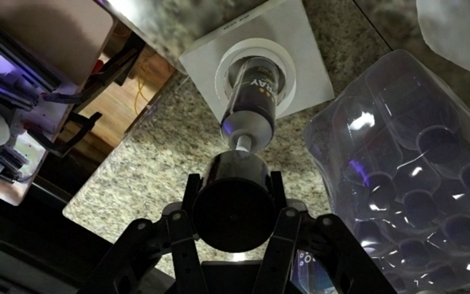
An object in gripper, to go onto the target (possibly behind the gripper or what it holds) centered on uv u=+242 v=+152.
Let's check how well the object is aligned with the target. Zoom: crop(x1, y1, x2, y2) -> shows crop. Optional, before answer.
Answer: crop(180, 110, 320, 250)
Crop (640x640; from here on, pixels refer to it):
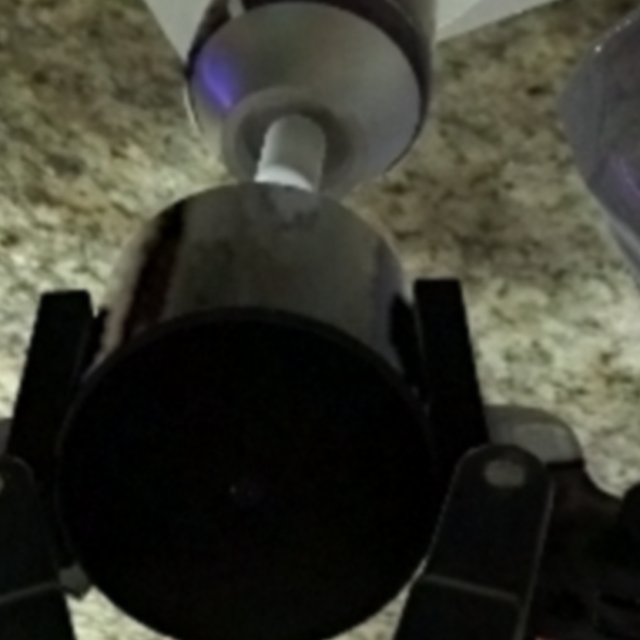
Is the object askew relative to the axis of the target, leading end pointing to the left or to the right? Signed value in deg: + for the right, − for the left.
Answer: -3
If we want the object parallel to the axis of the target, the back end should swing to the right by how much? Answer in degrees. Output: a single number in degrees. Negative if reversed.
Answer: -3
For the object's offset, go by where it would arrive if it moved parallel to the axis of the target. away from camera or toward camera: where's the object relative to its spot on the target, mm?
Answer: toward camera, 2.6 mm
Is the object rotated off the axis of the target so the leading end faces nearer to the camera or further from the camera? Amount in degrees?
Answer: 20° further
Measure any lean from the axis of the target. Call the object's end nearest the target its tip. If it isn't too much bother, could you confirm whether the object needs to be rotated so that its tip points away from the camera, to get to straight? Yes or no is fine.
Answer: No
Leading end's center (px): (258, 331)
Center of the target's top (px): (284, 193)
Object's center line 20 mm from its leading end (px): (253, 390)
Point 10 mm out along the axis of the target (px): (277, 227)
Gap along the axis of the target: 39.4 mm
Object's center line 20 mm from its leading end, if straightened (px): (238, 425)
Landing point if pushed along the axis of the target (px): (289, 183)
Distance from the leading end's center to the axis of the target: 2.7 mm
